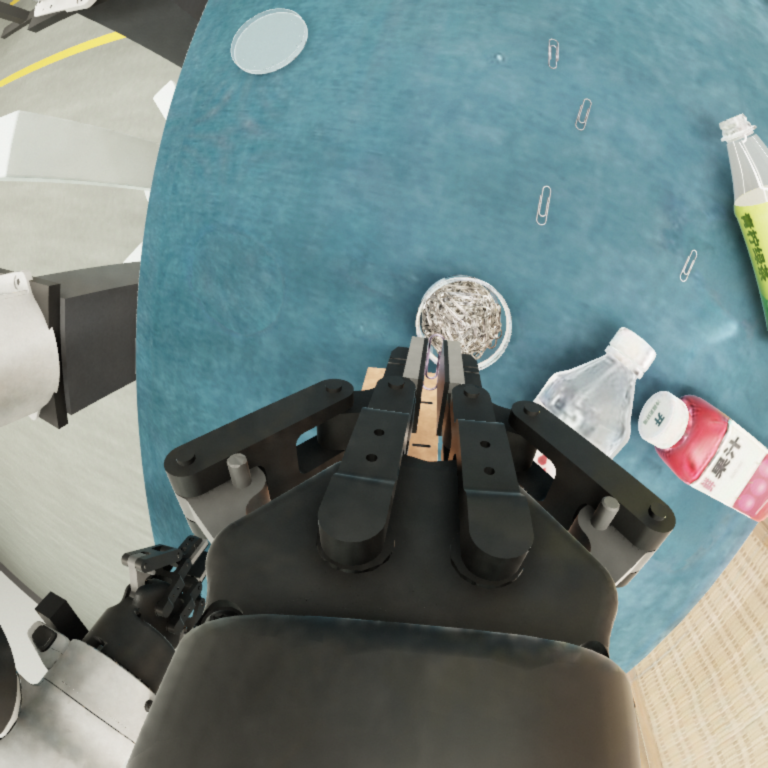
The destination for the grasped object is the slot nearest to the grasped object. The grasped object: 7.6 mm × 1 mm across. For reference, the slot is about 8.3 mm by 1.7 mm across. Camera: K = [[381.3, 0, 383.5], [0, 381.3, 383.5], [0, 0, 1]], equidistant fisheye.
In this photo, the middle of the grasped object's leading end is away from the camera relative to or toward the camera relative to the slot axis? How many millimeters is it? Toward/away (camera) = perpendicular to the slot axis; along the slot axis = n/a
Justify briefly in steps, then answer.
Leading end at (429, 390), slot at (421, 445)
Gap along the axis ≈ 30.0 mm
Pushed straight in, it lands at (423, 438)
Its miss has a component of 7.1 px away from the camera
Scale that way ≈ 1.44 px/mm
Offset = 7.1 / 1.44 = 4.9 mm
=> Away, 4.9 mm
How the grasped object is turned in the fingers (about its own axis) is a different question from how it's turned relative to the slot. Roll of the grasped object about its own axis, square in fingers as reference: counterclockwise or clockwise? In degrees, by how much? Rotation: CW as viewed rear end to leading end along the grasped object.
Counterclockwise, 1°
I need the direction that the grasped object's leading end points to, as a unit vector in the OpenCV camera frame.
[-0.04, 0.80, 0.60]
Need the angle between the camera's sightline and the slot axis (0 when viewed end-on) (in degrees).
45°
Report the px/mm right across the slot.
2.1
